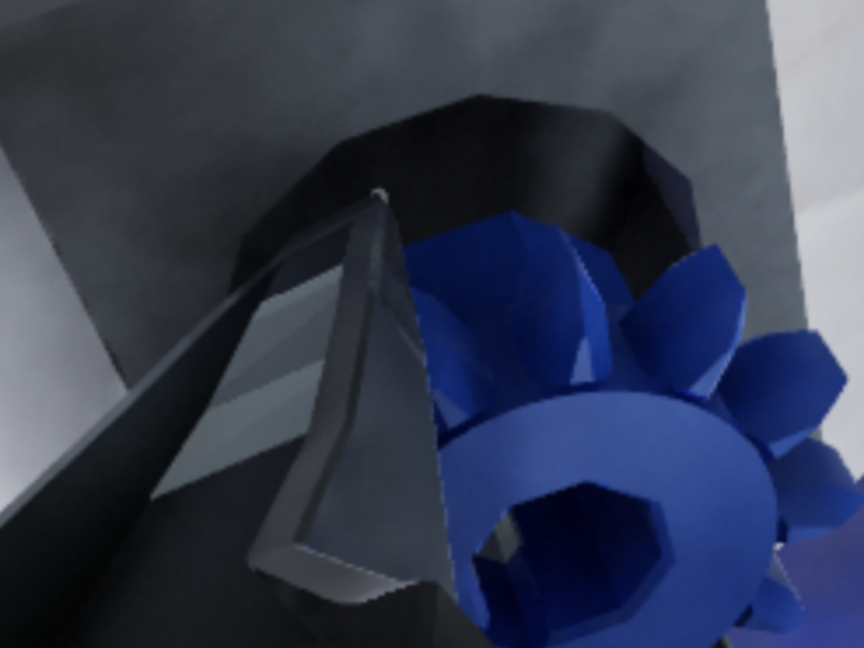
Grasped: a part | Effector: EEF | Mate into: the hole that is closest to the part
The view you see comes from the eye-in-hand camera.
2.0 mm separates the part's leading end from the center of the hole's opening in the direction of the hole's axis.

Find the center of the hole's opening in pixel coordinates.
(468, 310)
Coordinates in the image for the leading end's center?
(485, 340)
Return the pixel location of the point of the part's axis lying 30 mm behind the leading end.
(570, 566)
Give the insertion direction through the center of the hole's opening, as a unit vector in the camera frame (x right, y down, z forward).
[-0.23, -0.60, 0.76]
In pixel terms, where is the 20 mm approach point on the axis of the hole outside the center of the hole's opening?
(527, 462)
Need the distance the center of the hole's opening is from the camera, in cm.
15.5 cm
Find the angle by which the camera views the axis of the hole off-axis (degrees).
42°
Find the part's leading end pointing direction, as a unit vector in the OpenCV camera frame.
[-0.20, -0.54, 0.82]
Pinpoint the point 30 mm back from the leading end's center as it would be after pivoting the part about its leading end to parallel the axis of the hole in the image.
(581, 587)
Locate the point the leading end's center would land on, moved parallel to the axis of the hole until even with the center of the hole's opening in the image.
(480, 326)
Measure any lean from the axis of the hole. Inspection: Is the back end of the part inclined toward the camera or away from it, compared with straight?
The back end is inclined 5° toward the camera.
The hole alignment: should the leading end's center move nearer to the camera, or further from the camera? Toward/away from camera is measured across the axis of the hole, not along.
nearer
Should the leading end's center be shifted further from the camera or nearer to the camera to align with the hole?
nearer
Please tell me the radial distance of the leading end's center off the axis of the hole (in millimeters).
2.5 mm
